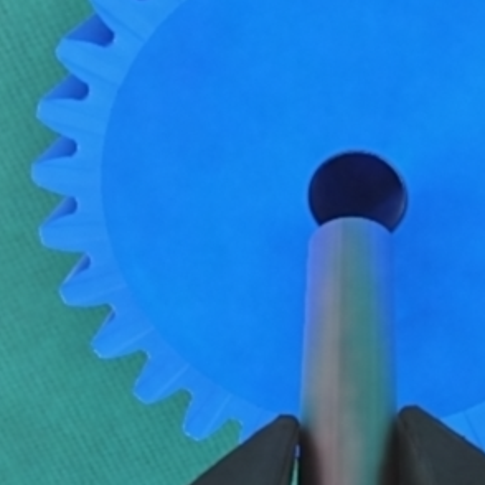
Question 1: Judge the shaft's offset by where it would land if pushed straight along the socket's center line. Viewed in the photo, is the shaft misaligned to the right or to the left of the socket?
Right

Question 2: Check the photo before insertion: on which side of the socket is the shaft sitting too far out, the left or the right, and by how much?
The right, 0.9 mm

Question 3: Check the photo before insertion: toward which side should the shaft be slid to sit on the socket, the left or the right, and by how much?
The left, 0.9 mm

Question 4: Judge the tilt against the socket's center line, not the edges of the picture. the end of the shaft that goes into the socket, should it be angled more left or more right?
right

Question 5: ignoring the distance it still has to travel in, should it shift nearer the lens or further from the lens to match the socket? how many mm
nearer the lens, 2.1 mm

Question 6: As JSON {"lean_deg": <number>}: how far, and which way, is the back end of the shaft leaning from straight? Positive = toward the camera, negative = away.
{"lean_deg": -23}

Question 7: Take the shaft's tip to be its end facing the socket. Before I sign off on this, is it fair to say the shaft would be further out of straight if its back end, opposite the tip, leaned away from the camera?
Yes

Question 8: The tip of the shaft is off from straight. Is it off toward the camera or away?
toward
